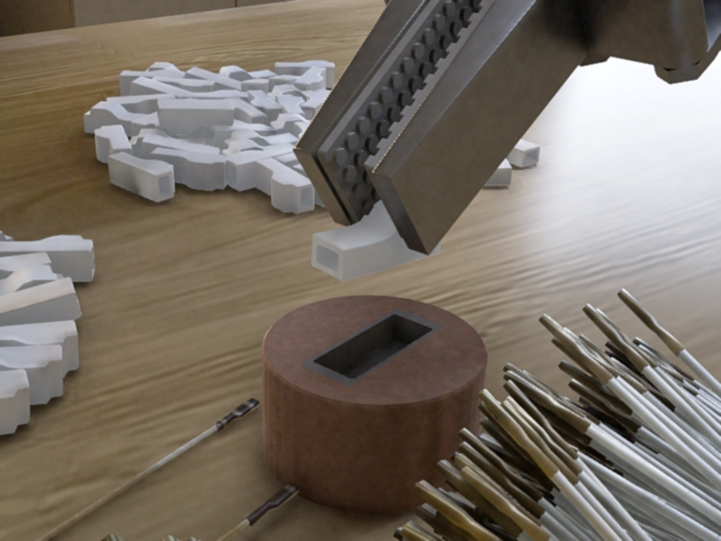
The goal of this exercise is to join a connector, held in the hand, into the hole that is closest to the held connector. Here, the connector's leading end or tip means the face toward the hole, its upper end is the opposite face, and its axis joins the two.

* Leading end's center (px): (377, 259)
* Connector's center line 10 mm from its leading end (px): (380, 212)
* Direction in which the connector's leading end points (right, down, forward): [-0.07, 0.92, 0.38]
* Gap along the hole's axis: 19 mm
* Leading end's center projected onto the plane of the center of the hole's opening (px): (373, 345)
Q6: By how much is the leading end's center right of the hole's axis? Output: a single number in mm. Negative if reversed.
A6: 0
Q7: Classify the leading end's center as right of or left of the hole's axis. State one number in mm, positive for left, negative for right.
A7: 0
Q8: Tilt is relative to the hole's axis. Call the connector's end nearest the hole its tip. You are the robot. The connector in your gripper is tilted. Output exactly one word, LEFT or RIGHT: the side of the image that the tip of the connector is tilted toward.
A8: LEFT
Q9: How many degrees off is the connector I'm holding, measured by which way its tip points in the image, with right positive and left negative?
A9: -2.1°
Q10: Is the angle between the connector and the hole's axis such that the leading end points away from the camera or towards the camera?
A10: Towards
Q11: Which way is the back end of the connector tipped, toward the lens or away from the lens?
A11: Away from the lens
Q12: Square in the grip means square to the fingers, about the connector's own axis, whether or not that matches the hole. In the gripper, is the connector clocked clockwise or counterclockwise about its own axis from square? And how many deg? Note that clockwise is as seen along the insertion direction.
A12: Clockwise, 8.5°
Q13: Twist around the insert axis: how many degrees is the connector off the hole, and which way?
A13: 9.0°, clockwise
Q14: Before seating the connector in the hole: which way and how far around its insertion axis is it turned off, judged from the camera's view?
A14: clockwise 9.0°
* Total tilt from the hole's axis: 3.4°
